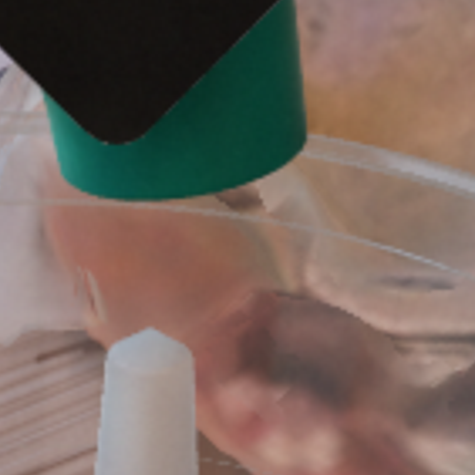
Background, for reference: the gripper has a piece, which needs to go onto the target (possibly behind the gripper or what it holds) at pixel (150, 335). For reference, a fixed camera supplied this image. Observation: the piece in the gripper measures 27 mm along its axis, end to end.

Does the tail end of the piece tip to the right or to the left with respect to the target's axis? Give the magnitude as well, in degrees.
Left, 11°
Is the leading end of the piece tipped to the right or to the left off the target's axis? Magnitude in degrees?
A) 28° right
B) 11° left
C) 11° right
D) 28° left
C
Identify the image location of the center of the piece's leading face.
[184, 156]
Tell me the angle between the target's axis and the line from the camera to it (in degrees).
67°
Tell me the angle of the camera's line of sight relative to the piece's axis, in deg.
73°
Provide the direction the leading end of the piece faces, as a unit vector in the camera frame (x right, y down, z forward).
[0.17, 0.89, 0.42]
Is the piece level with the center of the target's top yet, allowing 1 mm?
No
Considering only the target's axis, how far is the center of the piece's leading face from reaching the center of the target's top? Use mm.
13.0 mm
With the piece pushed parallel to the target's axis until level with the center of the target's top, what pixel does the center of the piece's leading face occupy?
[177, 336]
